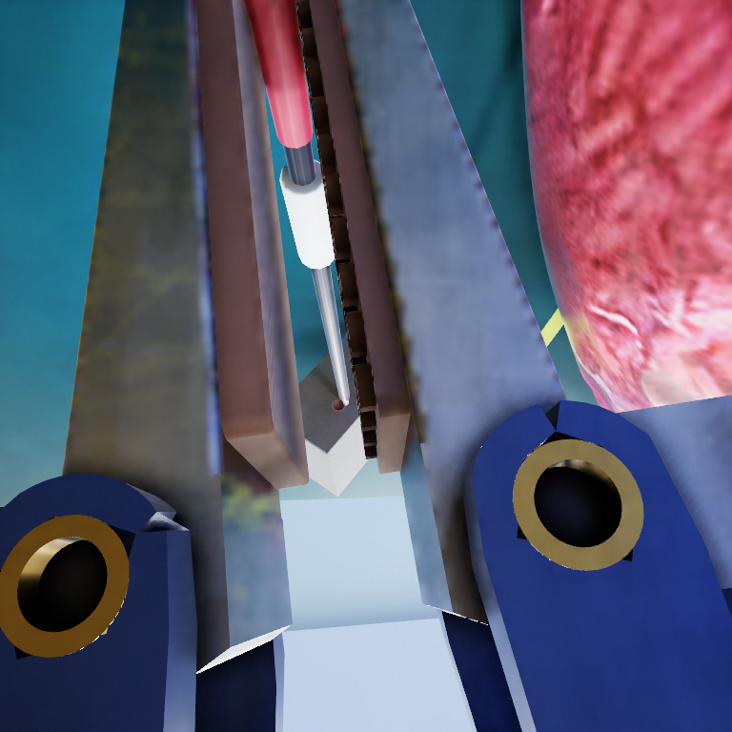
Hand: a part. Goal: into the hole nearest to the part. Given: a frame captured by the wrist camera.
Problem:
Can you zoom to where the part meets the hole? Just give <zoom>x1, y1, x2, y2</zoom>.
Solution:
<zoom>300, 340, 400, 440</zoom>
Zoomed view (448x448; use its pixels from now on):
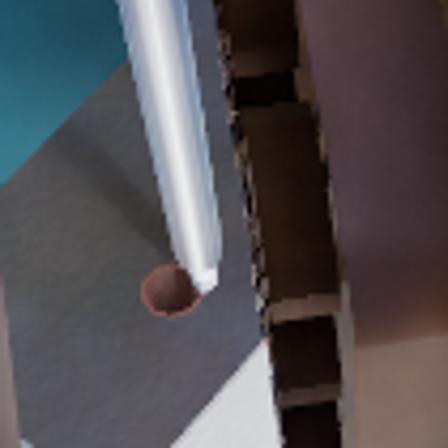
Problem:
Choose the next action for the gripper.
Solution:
Tilt the part's rear end 20° away from the viewer, pivoting on its leading end. Move the part 3 mm to the left. Then guide it straight in.
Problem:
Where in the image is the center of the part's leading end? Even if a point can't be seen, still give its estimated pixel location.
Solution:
(204,279)
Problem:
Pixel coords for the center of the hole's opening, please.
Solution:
(172,290)
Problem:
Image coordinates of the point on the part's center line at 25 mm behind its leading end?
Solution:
(189,200)
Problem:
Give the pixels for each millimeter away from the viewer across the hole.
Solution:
9.2
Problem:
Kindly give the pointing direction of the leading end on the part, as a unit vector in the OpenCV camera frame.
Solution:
[0.01, 0.31, 0.95]
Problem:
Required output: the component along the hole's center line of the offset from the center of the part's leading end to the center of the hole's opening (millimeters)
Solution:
1
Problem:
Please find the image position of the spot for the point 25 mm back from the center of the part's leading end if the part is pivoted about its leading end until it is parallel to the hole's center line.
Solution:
(174,108)
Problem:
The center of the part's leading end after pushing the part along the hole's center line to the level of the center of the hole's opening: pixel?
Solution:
(205,286)
